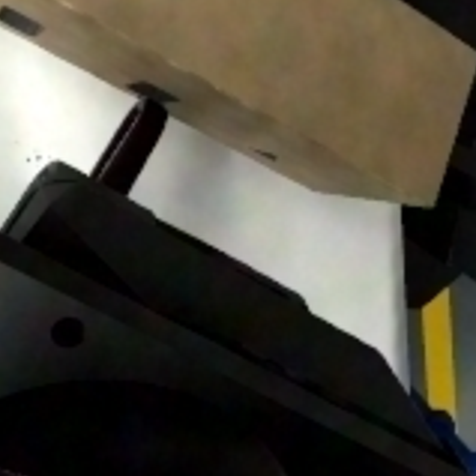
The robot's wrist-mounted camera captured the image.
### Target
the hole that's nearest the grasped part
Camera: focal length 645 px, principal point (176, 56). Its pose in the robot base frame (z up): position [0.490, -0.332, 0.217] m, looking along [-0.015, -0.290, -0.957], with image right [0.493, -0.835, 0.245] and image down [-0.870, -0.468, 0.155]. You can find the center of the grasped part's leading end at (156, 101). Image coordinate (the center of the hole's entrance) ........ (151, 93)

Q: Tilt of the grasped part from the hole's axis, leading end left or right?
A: right
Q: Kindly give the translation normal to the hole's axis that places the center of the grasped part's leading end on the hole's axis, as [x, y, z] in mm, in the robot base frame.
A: [-0.7, 1.8, -2.2]
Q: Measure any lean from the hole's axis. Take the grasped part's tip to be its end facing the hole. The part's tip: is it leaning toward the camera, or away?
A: toward
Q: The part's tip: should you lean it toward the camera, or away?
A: away
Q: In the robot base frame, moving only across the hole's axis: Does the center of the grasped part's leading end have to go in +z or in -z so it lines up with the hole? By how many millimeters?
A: Hard to tell from this view: probably between 10.0 mm -z and 1.0 mm +z. A closer look or another angle would help.
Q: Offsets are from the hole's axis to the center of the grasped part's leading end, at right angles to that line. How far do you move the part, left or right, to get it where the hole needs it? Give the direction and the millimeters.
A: 2.4 mm left
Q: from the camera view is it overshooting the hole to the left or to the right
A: to the right
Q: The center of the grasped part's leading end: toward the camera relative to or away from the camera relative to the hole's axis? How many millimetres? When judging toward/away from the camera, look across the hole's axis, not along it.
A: Can't tell exactly from this view: probably between 11.0 mm toward and 7.0 mm away. A closer look or another angle would help.
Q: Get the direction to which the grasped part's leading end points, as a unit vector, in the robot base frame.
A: [0.98, -0.07, -0.16]
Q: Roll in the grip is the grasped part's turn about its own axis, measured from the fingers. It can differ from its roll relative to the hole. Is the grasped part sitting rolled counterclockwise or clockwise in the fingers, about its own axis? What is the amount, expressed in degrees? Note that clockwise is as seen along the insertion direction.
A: clockwise, 1°
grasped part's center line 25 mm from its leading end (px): (110, 180)
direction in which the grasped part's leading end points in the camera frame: [0.50, -0.85, 0.16]
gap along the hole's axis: 1.9 mm
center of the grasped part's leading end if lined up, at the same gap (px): (148, 99)
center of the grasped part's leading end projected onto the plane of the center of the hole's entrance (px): (159, 95)
